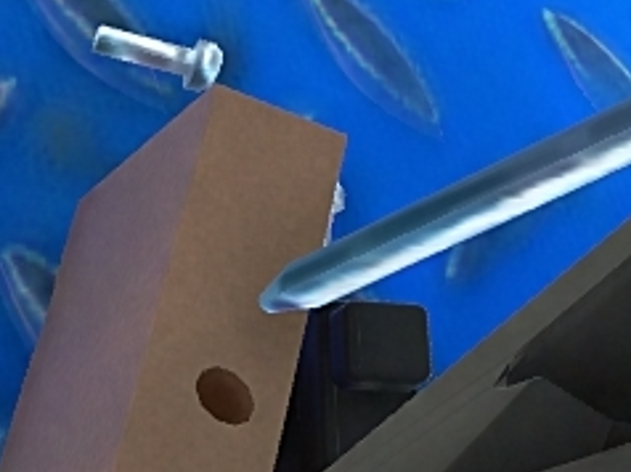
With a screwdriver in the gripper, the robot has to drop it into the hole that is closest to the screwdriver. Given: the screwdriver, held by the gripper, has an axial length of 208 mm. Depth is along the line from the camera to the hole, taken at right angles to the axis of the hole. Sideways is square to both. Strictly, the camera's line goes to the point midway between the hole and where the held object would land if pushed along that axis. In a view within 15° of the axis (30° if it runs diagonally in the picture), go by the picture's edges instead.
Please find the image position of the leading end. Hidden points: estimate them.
x=267, y=302

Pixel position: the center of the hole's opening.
x=225, y=396

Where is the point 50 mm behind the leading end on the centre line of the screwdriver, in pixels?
x=528, y=193

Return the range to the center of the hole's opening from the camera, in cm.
25.8 cm

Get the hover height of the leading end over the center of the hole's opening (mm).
8.7 mm

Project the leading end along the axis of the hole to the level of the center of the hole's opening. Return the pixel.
x=231, y=328

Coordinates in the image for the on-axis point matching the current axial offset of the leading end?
x=261, y=371

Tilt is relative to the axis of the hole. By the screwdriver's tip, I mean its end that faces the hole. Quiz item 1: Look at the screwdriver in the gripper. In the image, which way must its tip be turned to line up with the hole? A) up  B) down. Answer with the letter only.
B

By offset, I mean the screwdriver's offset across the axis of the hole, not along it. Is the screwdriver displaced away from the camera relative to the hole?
Yes

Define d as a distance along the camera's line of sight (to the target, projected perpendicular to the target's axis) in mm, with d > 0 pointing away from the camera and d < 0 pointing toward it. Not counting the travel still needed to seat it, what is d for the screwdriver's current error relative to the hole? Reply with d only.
5.0
